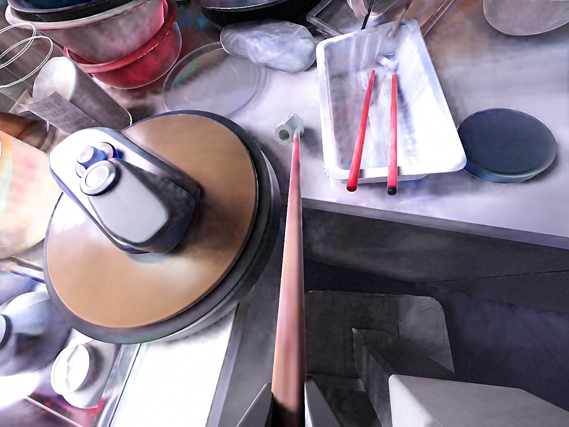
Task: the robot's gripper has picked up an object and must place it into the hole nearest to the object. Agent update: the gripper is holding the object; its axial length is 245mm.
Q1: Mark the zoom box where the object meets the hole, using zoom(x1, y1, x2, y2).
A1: zoom(240, 90, 340, 190)
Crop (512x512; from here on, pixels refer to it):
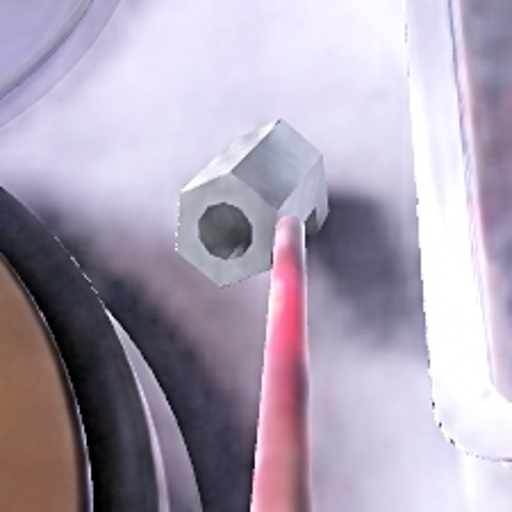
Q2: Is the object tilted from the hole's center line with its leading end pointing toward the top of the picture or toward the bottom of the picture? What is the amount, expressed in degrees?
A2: 1° up
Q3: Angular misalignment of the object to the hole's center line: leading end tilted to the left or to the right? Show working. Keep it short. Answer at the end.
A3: Leading end at (290, 228)
50 mm back along its center line: (287, 320)
If it were straight, that would be at (228, 313)
The difference has a component of 57.7 px to the right
At about 5.34 px/mm, that's 57.7 / 5.34 = 10.8 mm
Its back end leans asin(10.8 / 50) = 12° that way, so its leading end points to the left
Answer: left
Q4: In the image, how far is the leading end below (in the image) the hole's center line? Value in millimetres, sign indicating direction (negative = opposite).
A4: -3.0
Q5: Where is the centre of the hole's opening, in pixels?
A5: (225, 231)
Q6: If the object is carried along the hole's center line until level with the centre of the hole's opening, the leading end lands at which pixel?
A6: (293, 224)
